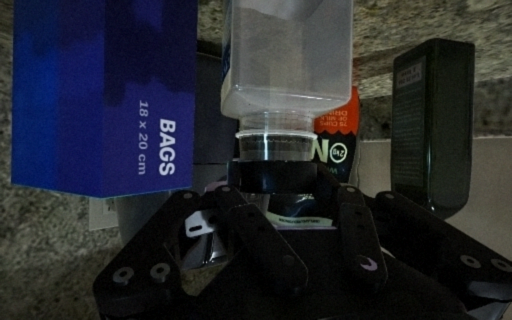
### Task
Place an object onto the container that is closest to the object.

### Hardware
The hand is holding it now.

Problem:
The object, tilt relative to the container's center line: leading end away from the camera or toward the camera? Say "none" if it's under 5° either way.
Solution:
none

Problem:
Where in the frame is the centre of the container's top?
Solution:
(275, 160)

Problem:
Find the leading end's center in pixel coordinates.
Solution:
(276, 163)

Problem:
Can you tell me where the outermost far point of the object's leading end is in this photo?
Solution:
(276, 165)

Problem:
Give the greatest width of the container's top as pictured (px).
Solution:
71 px

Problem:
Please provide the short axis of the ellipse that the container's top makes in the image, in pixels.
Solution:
1 px

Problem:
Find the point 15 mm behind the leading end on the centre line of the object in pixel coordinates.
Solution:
(275, 185)

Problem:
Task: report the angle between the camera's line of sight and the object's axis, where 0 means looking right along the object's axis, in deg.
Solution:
87°

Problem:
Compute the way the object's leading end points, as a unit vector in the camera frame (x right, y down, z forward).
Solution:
[0.02, -1.00, 0.06]

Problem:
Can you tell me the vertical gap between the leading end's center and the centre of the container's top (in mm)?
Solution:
2.3 mm

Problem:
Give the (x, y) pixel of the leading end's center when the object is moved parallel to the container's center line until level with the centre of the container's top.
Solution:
(276, 160)

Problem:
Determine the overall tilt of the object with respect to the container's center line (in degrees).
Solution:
3°
